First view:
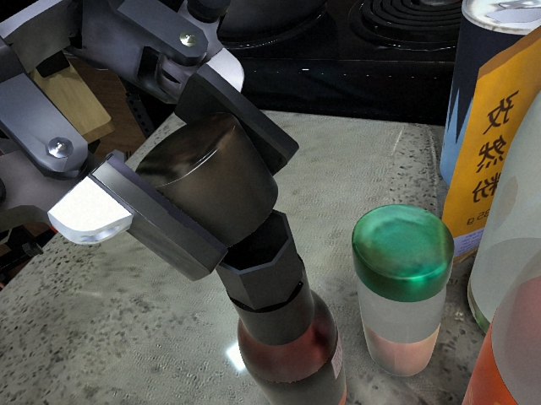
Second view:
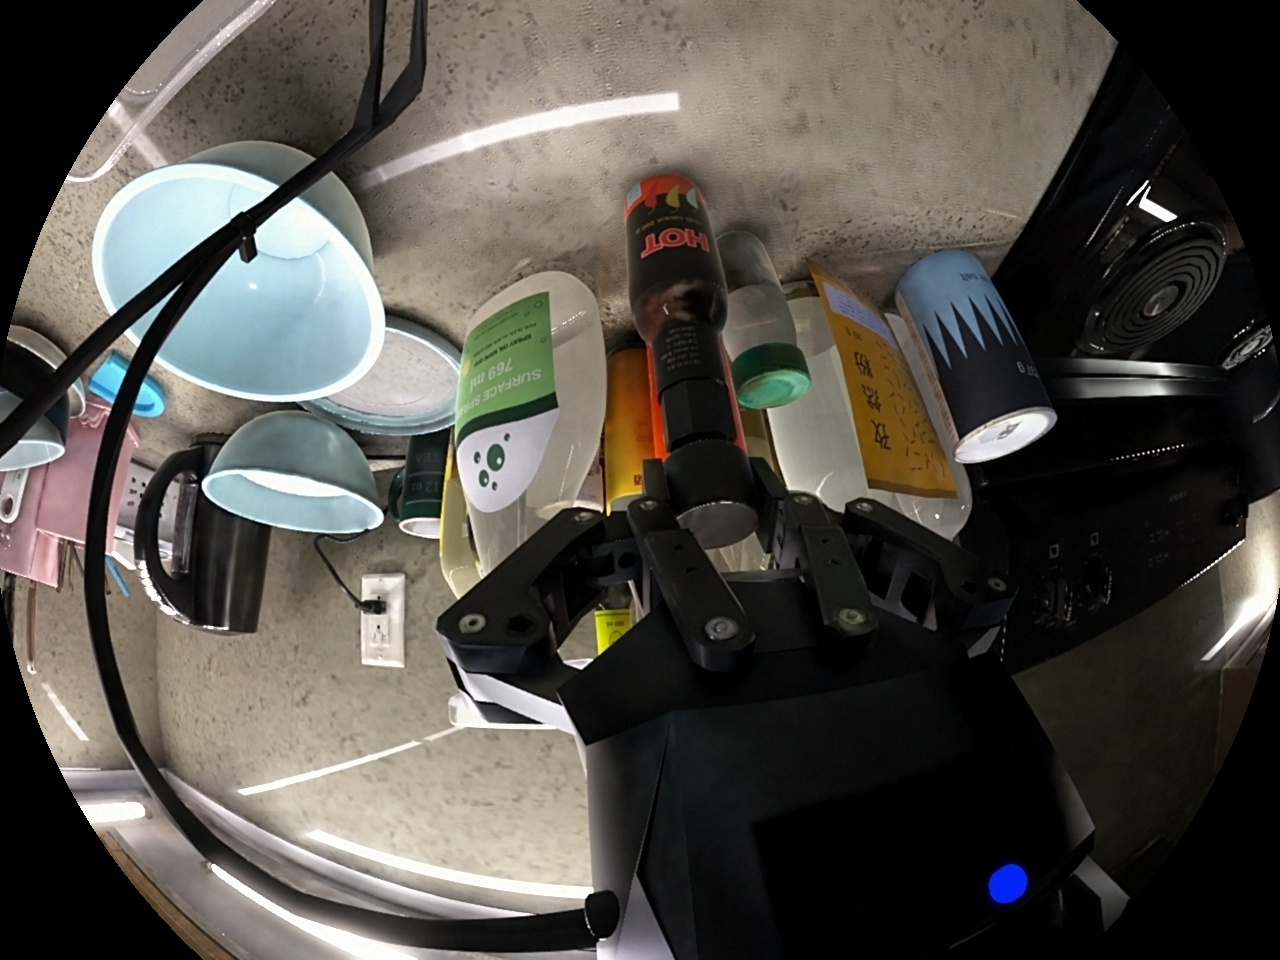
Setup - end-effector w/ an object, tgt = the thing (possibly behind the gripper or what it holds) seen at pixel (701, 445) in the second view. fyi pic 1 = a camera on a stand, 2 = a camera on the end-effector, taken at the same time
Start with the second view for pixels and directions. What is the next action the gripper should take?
Swing the object's tail end 2° left and 18° away from the camera, pivoting on its leading end. Shift the object 3.8 mm away from the camera. Then guide it straight on.
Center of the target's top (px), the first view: (249, 237)
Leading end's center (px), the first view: (229, 211)
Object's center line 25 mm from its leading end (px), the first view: (182, 147)
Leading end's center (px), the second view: (704, 469)
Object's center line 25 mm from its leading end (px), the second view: (714, 526)
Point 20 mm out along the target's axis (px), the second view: (707, 493)
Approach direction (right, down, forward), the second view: [-0.08, -0.94, 0.33]
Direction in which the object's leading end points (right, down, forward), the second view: [-0.06, -0.79, 0.61]
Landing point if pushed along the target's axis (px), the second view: (700, 441)
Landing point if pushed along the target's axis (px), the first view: (239, 235)
